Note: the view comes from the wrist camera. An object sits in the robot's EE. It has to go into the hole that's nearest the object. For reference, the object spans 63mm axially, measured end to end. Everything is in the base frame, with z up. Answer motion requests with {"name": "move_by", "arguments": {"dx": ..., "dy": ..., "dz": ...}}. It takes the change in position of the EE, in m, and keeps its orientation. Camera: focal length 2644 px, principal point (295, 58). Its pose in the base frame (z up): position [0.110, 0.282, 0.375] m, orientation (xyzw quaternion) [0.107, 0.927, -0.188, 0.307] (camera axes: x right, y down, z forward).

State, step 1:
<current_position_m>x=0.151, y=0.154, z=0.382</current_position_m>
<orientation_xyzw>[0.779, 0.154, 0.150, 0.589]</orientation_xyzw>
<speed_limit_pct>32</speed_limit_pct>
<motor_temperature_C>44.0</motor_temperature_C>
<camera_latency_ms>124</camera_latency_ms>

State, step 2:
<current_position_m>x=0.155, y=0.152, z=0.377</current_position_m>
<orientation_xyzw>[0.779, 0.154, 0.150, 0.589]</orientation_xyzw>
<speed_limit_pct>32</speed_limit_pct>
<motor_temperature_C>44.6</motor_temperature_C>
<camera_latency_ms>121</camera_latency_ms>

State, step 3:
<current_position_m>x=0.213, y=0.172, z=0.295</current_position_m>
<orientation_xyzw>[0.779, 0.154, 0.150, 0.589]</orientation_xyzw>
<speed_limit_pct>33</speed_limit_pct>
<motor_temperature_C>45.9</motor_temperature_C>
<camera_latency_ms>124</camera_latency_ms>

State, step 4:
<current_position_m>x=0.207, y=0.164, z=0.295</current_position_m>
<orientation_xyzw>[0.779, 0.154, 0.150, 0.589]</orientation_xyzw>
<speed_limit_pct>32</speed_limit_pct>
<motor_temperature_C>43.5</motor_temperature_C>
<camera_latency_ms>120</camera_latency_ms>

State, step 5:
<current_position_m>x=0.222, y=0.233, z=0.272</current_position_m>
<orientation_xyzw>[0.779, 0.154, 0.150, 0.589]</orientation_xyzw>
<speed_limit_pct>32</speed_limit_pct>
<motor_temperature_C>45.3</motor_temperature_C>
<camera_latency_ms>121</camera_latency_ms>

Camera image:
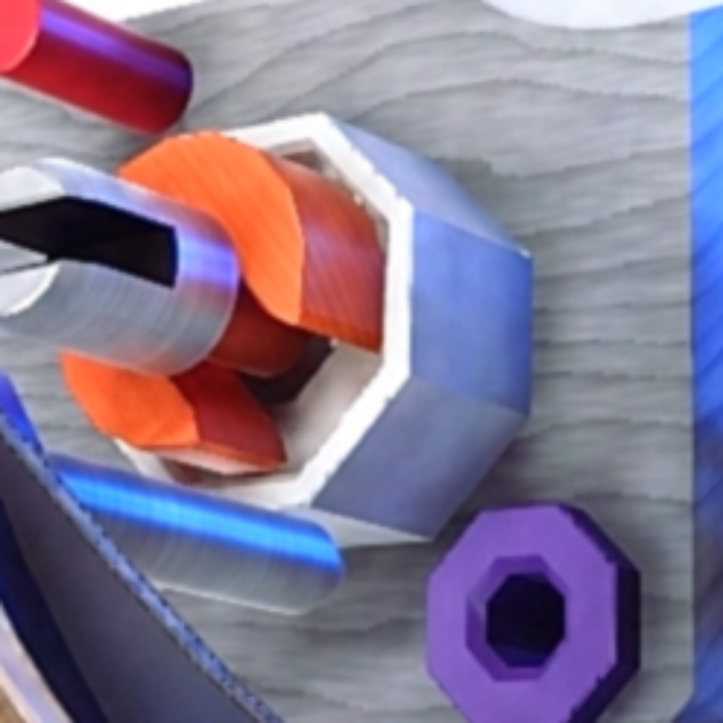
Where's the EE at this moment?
x=0.222, y=0.233, z=0.272

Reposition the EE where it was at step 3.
{"name": "move_by", "arguments": {"dx": -0.009, "dy": -0.061, "dz": 0.023}}

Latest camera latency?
121 ms

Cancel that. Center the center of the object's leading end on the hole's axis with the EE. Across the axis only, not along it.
{"name": "move_by", "arguments": {"dx": -0.002, "dy": 0.001, "dz": 0.000}}
